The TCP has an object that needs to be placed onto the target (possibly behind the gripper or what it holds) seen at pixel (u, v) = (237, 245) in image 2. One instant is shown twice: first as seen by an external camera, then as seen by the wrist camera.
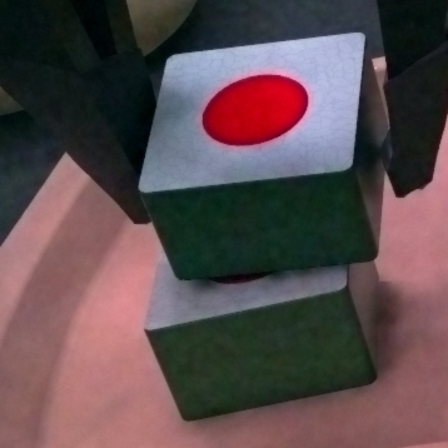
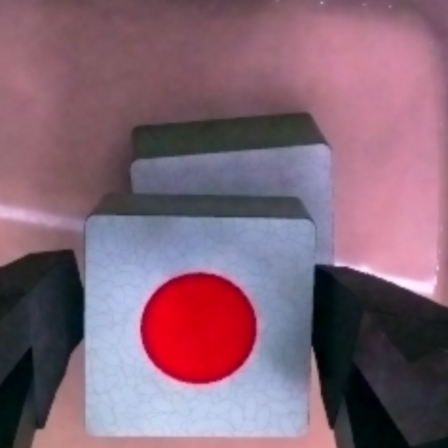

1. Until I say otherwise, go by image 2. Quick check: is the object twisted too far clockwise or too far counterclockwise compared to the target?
clockwise
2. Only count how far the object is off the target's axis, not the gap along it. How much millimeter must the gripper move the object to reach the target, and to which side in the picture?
8.2 mm to the right
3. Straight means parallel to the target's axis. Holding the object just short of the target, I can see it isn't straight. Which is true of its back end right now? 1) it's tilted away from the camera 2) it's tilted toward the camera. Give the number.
2
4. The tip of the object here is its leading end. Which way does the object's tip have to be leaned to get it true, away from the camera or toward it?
Toward
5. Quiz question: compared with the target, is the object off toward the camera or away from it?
Away from it
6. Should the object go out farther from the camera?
No
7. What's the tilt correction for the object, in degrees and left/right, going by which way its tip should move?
2° left
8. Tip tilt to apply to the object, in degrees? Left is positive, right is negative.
+2°
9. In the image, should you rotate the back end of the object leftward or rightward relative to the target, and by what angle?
Rightward, 2°
